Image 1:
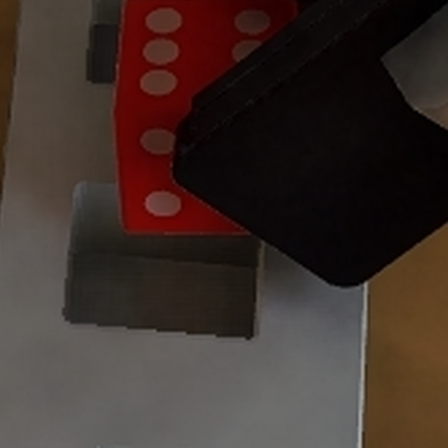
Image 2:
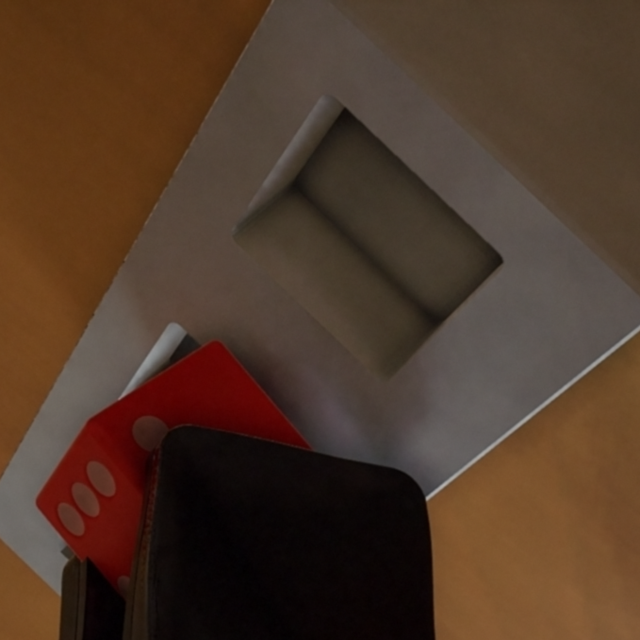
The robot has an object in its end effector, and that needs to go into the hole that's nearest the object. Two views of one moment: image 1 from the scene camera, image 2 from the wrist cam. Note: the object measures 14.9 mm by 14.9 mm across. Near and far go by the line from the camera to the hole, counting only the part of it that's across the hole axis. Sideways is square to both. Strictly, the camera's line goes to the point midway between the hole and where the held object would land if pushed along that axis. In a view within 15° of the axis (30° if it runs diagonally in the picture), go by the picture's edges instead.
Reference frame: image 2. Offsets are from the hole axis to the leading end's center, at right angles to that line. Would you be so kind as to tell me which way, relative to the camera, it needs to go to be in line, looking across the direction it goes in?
Away from the camera

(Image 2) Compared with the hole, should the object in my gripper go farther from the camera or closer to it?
It should go farther from the camera.

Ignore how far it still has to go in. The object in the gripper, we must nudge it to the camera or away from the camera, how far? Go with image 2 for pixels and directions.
Away from the camera, 7 mm.

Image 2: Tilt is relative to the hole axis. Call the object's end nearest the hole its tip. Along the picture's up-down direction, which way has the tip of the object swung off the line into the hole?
Downward

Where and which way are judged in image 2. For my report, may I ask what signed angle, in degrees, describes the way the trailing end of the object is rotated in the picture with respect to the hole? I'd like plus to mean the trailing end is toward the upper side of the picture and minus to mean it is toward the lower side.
+7°
